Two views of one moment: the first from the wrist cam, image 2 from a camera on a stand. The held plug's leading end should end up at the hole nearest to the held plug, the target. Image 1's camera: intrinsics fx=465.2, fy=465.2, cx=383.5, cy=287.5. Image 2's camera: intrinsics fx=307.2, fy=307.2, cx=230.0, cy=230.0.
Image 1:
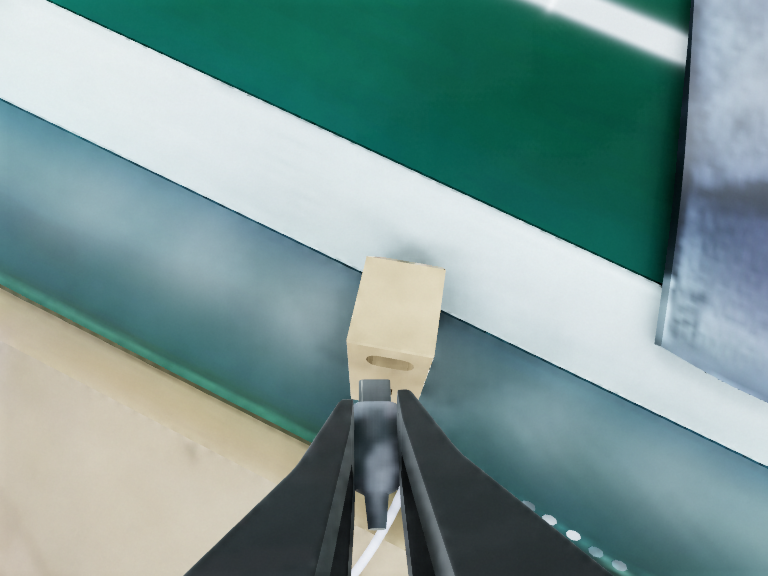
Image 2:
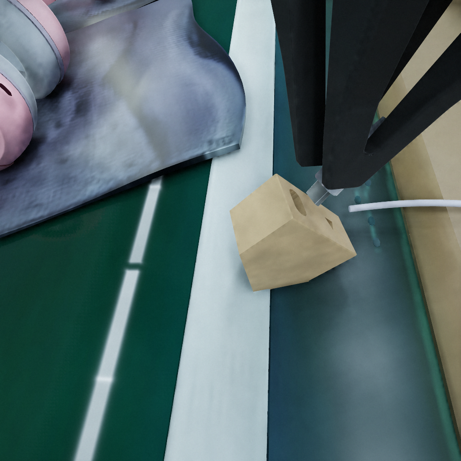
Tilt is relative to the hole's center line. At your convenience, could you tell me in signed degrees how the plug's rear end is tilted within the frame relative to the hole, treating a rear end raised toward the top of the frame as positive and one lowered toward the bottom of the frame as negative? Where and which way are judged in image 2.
+12°

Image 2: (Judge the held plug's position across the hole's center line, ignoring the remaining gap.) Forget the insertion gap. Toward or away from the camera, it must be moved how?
Away from the camera

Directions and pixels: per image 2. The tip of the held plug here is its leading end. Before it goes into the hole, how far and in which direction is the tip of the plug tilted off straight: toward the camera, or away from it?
4° toward the camera

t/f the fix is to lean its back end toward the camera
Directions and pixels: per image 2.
true

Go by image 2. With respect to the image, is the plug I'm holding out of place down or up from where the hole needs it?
down
